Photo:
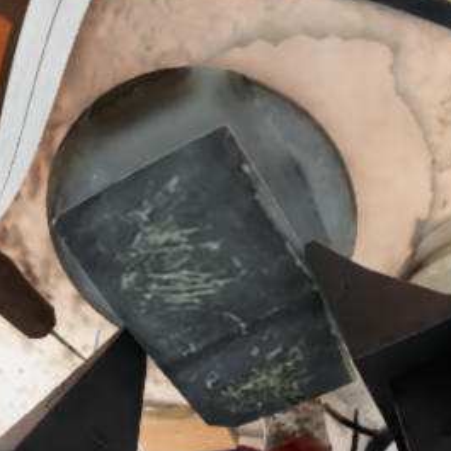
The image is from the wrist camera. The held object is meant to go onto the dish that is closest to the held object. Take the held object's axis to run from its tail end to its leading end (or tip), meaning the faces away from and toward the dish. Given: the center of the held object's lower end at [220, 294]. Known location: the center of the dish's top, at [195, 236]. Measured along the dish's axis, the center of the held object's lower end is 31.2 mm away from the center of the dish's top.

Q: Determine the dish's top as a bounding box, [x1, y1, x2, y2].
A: [47, 70, 354, 355]
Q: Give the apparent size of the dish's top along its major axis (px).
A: 311 px
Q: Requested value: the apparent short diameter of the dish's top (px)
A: 282 px
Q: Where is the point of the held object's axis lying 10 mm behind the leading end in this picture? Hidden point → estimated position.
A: [217, 308]
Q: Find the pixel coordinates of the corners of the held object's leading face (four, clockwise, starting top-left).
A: [60, 211], [226, 108], [361, 362], [215, 416]
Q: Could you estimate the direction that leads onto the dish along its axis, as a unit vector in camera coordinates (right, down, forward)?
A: [0.04, -0.46, 0.88]
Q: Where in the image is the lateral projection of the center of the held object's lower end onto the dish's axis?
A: [184, 274]
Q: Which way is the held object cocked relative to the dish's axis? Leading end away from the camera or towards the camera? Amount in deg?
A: away, 3°
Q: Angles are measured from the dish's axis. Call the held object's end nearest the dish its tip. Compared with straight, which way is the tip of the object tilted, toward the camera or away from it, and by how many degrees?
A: Away from the camera, 3°
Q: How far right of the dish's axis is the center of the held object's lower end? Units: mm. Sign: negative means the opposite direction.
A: +13.7
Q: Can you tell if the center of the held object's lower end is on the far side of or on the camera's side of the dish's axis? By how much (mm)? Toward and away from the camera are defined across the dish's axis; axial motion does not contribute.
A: far side, 5.2 mm
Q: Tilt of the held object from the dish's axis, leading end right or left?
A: right
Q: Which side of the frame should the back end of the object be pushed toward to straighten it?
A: Right
